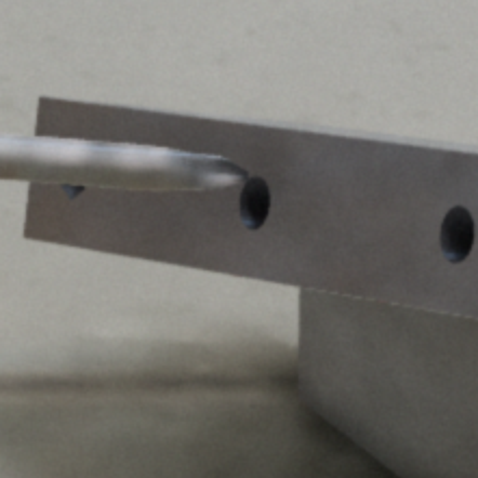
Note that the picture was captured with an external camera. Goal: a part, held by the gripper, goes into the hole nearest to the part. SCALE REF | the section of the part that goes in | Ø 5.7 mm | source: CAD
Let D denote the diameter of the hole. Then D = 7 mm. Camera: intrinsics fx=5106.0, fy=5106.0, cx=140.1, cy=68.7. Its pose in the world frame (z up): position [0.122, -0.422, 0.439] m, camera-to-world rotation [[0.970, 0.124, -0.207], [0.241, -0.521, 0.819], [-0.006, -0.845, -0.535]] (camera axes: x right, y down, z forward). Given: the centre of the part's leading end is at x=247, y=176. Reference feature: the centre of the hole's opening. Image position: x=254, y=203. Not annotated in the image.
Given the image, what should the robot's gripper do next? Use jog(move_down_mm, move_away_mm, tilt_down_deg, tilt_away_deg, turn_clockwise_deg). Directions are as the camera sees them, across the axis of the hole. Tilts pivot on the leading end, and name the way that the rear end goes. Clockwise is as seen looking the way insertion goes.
jog(3.3, 1.9, -1, -2, 0)
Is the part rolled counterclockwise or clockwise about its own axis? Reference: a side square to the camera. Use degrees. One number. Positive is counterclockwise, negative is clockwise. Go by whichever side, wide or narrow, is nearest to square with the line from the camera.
3
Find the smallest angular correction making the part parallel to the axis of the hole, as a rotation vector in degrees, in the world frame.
[-1, 1, 1]
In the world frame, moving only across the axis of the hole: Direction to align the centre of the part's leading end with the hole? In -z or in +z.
-z
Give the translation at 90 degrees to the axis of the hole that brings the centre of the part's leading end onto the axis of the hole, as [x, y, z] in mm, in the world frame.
[-1.2, -0.8, -3.6]
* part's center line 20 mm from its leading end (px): x=113, y=165
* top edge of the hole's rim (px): x=257, y=175
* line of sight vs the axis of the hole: 56°
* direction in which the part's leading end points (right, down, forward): [0.85, 0.08, 0.51]
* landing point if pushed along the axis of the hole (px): x=265, y=178
